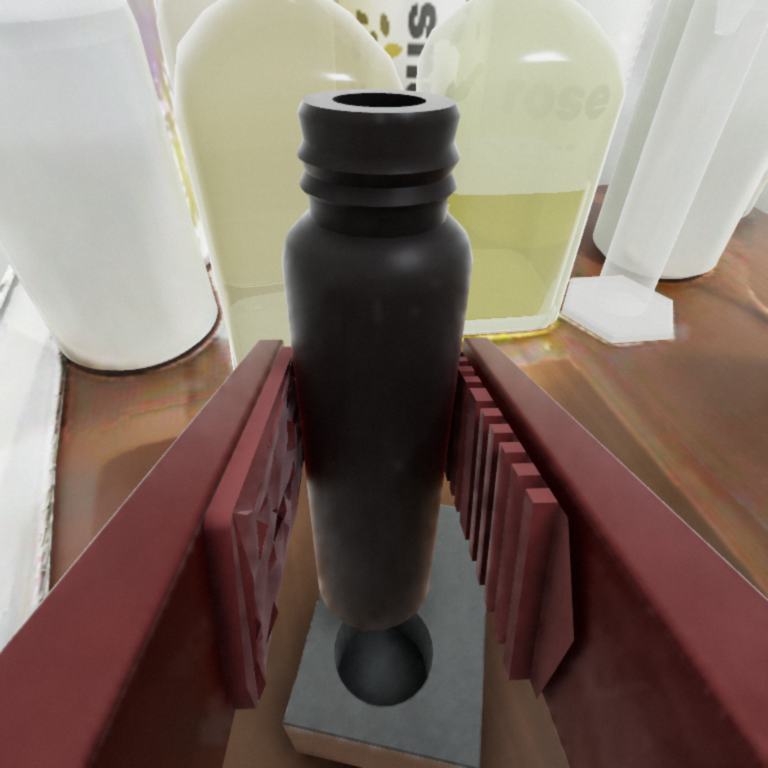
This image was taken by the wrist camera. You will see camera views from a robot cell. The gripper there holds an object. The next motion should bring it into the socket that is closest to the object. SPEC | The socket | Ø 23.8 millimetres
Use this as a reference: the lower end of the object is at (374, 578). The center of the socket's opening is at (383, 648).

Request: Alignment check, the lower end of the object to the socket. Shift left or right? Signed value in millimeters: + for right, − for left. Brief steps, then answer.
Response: Bottom at (374, 578), socket at (383, 648)
Gap along the axis ≈ 27.5 mm
Pushed straight in, it lands at (373, 627)
Its miss has a component of 10.5 px left
Scale that way ≈ 4.08 px/mm
Offset = 10.5 / 4.08 = 2.6 mm
Final answer: 2.6
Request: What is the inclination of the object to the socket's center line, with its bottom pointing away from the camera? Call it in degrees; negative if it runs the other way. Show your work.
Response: If it were straight, the object would be seen about 24° from end-on
It's seen about 31° from end-on
Its top leans 31 - 24 = 7° away from the camera, so its bottom points toward the camera
Final answer: -7
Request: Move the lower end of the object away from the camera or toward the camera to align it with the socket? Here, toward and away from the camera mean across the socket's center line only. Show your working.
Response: Bottom at (374, 578), socket at (383, 648)
Gap along the axis ≈ 27.5 mm
Pushed straight in, it lands at (373, 627)
Its miss has a component of 21.2 px away from the camera
Scale that way ≈ 4.34 px/mm
Offset = 21.2 / 4.34 = 4.9 mm
Final answer: Toward
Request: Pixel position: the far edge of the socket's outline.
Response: (384, 599)
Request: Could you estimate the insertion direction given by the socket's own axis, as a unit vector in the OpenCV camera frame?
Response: [-0.02, 0.72, 0.70]
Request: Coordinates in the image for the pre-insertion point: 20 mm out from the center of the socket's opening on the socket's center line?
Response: (385, 616)
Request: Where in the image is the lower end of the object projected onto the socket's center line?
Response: (386, 602)
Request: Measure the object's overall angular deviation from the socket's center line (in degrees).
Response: 7°
